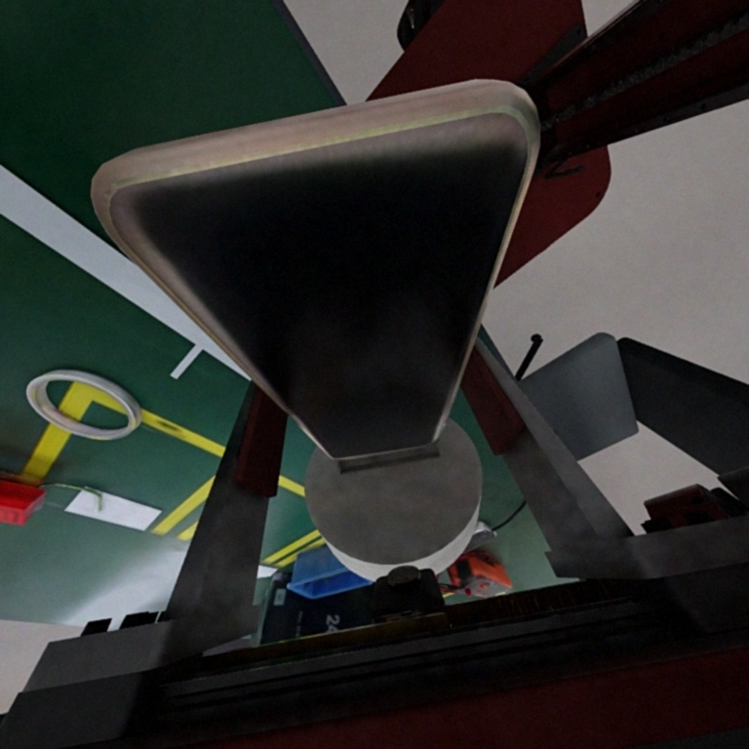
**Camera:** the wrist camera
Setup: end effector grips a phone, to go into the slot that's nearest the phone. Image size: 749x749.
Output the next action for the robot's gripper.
Swing the phone's tail end 22° away from the camera, pivoting on its leading end. Shift the phone 1.6 mm toward the camera. Then slide it straight in.
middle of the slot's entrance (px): (388, 458)
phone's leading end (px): (385, 447)
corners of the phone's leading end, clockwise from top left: (341, 448), (428, 433), (432, 446), (341, 461)
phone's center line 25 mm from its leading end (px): (382, 436)
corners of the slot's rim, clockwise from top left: (337, 460), (438, 442), (443, 455), (336, 474)
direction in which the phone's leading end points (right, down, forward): [0.12, 0.57, 0.81]
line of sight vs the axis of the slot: 37°
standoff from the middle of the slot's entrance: 12.0 mm
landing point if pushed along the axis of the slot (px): (387, 457)
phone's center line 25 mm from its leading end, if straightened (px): (380, 425)
